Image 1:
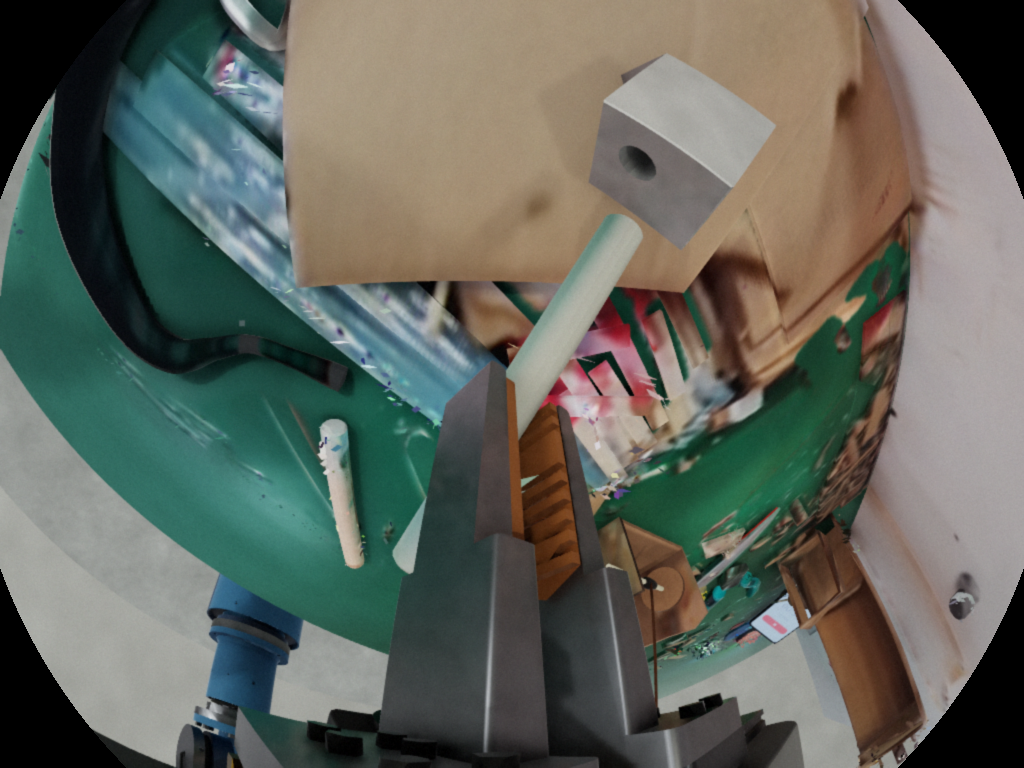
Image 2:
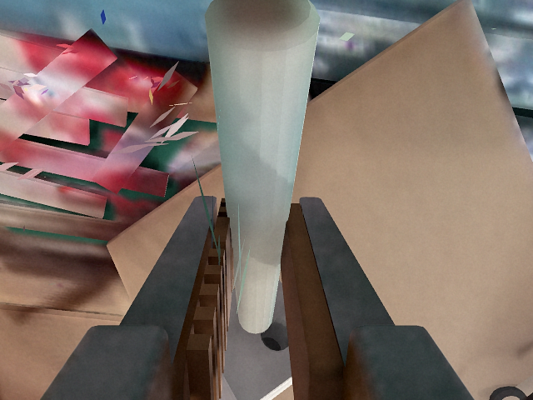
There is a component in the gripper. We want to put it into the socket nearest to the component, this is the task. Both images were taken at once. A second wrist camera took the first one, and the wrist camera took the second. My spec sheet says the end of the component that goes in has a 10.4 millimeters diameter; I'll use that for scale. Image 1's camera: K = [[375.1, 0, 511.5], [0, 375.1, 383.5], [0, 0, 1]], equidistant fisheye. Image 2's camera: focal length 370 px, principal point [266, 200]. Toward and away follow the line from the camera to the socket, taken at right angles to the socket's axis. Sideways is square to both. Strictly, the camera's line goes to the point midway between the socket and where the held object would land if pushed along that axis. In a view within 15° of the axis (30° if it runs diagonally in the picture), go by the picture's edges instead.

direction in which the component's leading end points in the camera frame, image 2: [-0.03, 0.55, 0.84]
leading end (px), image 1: [625, 225]
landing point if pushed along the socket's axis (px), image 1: [656, 191]
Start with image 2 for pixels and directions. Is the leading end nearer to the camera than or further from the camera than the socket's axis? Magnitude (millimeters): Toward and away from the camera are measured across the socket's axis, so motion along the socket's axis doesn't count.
nearer, 3.5 mm
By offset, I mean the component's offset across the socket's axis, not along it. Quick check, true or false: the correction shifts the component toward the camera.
False
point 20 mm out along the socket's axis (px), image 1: [591, 210]
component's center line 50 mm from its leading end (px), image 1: [516, 399]
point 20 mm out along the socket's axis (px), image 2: [287, 312]
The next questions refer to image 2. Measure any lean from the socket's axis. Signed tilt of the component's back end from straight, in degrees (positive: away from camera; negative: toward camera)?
-7°
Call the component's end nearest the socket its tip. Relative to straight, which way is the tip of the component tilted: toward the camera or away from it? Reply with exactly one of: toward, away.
away
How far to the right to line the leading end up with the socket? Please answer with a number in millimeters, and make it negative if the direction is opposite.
+8.4
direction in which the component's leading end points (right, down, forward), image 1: [0.54, -0.84, 0.03]
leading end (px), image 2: [255, 316]
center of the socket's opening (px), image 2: [276, 333]
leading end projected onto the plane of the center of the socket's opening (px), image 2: [250, 332]
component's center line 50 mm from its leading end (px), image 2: [257, 244]
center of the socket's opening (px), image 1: [637, 163]
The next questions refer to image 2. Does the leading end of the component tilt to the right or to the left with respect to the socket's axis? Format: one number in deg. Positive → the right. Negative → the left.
+4
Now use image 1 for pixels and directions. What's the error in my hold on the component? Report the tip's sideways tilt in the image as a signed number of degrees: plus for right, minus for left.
-8°
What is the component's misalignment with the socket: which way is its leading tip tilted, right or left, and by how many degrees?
Left, 8 degrees
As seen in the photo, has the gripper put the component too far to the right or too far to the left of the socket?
It has put it too far to the right.
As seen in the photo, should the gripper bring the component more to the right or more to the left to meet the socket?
It should bring it more to the left.
